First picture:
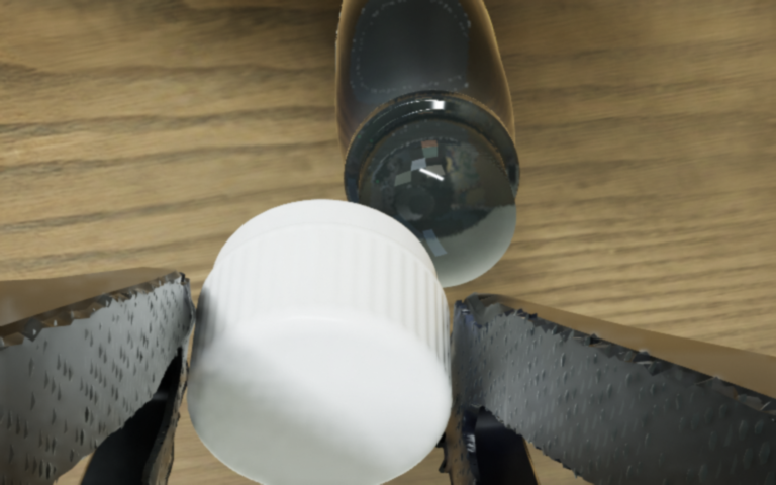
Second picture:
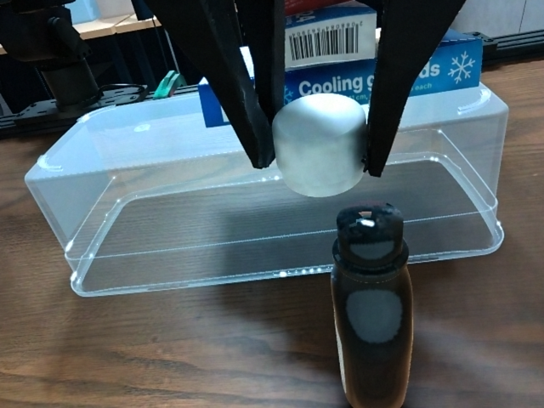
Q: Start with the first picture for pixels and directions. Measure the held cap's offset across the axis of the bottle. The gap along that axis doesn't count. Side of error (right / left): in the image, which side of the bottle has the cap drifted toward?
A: Left
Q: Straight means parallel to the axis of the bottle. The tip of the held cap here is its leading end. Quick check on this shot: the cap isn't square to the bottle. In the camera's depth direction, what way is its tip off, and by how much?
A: Toward the camera, 8°
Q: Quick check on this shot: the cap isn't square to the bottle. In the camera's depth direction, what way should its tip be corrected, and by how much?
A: Away from the camera, 8°
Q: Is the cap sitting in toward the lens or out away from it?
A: in
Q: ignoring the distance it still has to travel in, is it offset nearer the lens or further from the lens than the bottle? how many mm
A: nearer the lens, 1.3 mm
